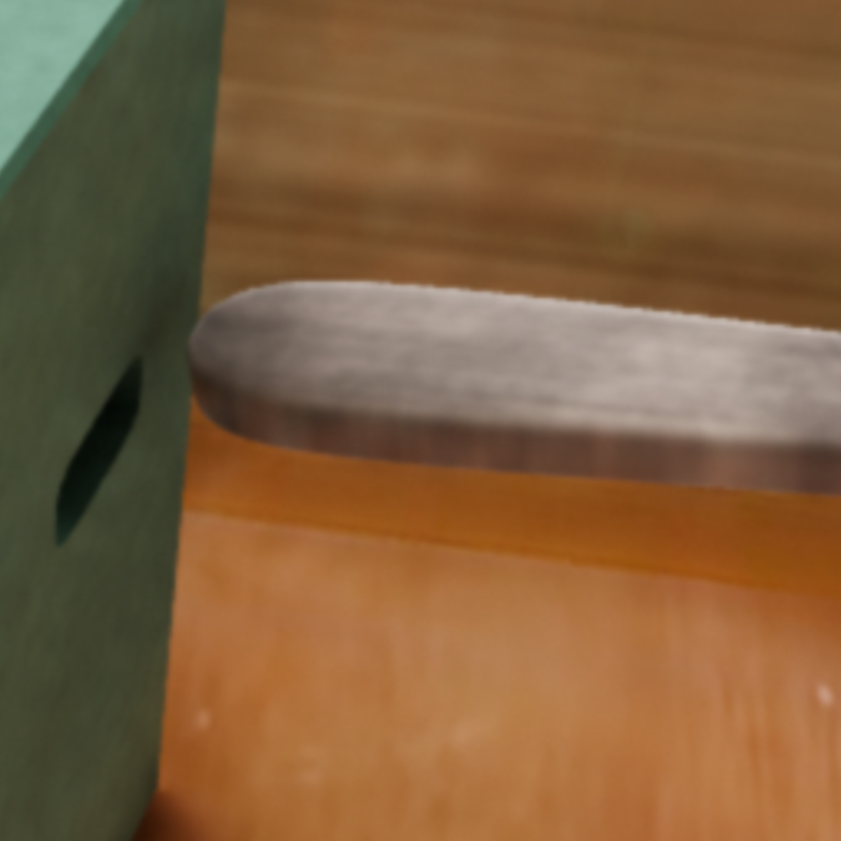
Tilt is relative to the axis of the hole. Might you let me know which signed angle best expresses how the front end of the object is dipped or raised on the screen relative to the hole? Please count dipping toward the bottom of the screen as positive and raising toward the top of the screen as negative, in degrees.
+10°

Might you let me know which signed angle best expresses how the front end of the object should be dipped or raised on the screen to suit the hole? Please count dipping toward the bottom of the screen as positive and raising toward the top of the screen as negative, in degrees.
-10°

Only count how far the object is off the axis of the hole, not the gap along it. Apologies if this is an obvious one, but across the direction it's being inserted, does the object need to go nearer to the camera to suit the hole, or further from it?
nearer

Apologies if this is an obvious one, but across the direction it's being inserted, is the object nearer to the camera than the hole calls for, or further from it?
further

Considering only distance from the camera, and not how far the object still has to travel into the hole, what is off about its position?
It is too far from the camera

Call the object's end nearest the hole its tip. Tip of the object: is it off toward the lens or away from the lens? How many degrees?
Away from the lens, 9°

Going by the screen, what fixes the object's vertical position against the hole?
Bring it lower

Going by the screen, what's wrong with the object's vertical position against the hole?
It's high
